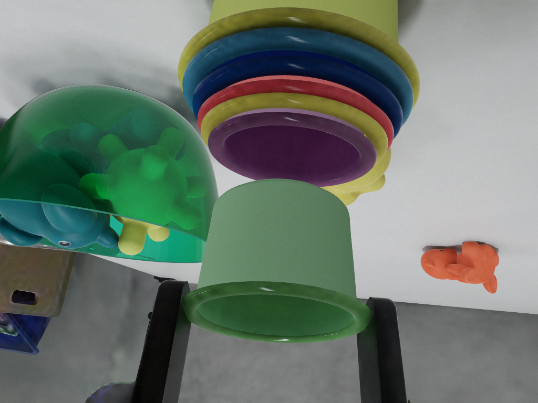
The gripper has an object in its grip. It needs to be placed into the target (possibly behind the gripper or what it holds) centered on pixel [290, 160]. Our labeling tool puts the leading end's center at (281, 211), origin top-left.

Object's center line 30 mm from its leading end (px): (276, 299)
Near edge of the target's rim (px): (294, 127)
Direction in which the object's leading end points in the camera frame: [0.06, -0.86, 0.51]
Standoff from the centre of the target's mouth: 20.4 mm
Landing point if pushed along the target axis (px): (287, 155)
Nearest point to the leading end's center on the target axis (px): (284, 215)
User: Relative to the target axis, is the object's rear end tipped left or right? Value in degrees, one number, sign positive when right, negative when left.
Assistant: 3
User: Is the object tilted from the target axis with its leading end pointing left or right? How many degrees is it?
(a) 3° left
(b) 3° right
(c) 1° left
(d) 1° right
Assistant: a
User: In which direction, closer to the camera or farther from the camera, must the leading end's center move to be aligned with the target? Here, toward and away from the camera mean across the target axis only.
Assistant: Farther
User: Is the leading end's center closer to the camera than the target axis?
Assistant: Yes
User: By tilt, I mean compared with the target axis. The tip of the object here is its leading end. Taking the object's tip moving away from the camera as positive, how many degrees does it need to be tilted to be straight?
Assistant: -13°
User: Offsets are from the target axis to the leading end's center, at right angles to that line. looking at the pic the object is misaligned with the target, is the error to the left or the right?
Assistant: to the left
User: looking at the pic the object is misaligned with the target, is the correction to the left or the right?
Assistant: to the right
